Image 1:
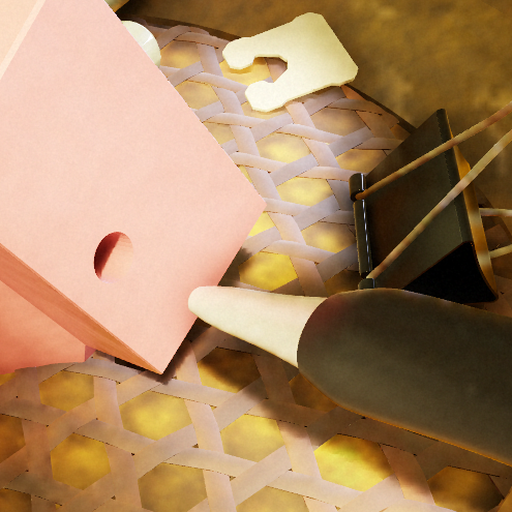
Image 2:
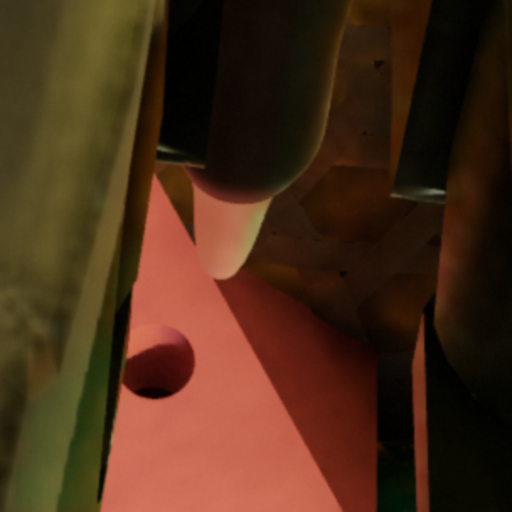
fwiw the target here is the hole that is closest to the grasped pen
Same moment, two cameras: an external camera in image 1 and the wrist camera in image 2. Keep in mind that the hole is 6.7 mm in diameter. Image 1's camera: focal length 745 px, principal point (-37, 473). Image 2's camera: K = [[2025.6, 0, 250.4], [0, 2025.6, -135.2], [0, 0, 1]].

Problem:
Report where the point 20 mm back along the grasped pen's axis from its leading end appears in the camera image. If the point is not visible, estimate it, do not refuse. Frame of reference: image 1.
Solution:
(355, 346)
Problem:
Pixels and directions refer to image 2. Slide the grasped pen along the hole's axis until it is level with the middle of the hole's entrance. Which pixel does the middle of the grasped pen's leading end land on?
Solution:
(208, 371)
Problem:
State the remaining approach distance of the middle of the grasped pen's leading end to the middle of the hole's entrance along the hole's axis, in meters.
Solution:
0.020 m
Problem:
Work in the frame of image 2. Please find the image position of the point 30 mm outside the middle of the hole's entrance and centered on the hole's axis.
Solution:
(164, 186)
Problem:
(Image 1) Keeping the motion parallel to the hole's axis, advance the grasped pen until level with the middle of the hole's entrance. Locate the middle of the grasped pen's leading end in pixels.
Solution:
(86, 270)
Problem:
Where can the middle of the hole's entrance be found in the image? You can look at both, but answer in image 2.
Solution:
(155, 361)
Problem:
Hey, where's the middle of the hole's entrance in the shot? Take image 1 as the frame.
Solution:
(113, 258)
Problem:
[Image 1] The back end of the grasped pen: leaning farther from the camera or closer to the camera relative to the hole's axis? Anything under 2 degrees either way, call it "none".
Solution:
none
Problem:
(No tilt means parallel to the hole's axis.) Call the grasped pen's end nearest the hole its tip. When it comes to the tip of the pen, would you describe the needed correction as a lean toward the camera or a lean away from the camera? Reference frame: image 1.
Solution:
Toward
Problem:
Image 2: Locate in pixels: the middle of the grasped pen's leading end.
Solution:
(219, 263)
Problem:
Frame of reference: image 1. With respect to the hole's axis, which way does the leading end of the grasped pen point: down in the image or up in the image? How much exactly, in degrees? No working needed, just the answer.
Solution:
1.1 degrees up
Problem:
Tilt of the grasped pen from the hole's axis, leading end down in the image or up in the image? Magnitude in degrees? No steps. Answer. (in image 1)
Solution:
1.1 degrees up
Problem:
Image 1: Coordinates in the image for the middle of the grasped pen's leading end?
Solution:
(196, 299)
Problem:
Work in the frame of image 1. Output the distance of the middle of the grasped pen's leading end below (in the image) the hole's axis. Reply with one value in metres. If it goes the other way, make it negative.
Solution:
0.002
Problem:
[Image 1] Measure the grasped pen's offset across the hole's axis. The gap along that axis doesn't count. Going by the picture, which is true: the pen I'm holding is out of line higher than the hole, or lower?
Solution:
lower
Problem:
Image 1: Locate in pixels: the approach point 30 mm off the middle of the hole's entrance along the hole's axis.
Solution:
(304, 301)
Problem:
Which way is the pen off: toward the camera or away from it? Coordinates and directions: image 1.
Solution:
Toward the camera, 4 mm.
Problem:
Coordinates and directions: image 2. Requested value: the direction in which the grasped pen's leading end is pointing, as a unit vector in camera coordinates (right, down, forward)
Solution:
[-0.09, 0.61, 0.79]
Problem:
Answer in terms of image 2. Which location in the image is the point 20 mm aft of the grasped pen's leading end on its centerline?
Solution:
(243, 130)
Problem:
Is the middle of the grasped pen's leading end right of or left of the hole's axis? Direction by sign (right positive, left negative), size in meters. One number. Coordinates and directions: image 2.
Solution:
0.005
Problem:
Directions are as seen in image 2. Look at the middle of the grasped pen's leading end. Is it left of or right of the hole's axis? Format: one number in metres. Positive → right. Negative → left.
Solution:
0.005
